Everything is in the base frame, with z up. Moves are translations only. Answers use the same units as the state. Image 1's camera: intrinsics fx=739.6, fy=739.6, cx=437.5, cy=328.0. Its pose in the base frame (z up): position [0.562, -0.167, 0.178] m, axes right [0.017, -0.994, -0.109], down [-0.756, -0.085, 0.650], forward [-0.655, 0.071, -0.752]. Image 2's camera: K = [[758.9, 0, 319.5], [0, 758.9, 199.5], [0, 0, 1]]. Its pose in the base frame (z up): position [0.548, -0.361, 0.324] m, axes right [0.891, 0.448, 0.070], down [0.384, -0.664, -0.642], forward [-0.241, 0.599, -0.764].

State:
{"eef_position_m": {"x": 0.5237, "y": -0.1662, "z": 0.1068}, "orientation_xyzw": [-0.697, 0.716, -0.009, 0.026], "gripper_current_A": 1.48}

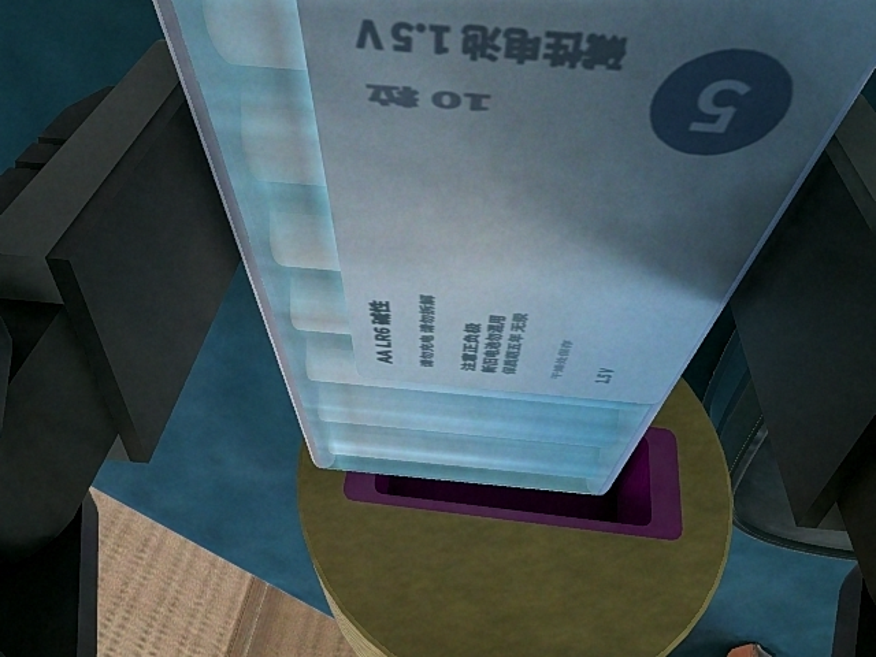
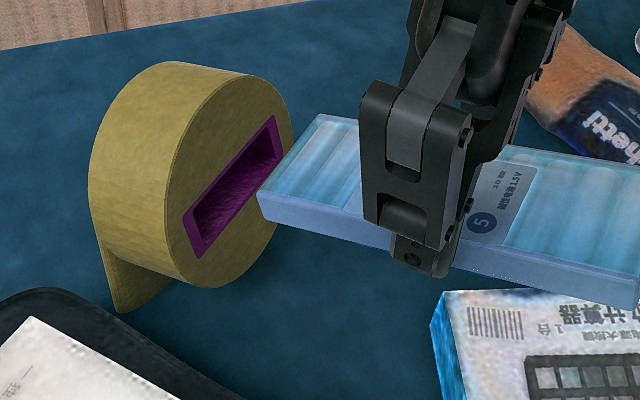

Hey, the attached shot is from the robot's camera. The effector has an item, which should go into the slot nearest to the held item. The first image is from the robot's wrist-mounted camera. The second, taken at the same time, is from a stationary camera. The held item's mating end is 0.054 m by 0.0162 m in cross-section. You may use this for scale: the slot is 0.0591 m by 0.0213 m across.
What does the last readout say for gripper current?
1.48 A
